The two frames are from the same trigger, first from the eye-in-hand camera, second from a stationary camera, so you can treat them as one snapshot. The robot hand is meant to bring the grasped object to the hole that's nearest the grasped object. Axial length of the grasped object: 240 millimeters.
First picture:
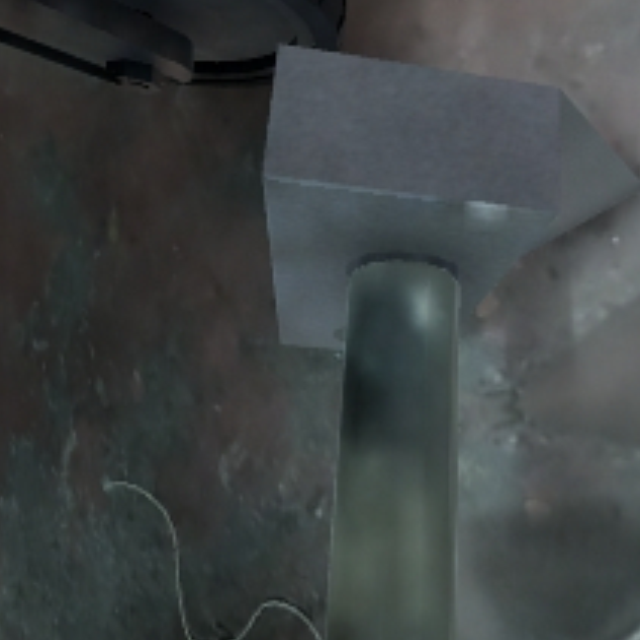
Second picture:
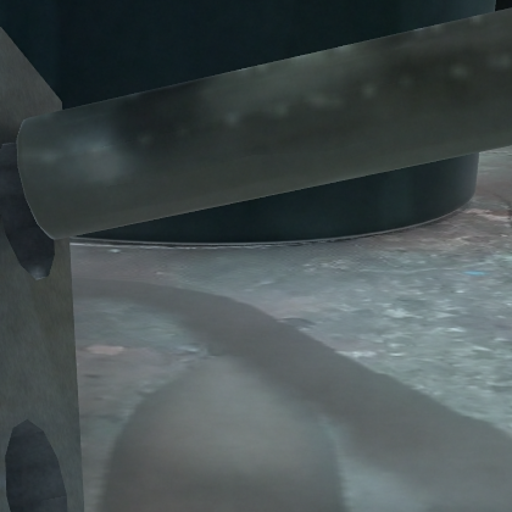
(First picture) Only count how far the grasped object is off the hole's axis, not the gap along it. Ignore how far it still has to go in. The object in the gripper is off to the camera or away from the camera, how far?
To the camera, 6.5 mm.
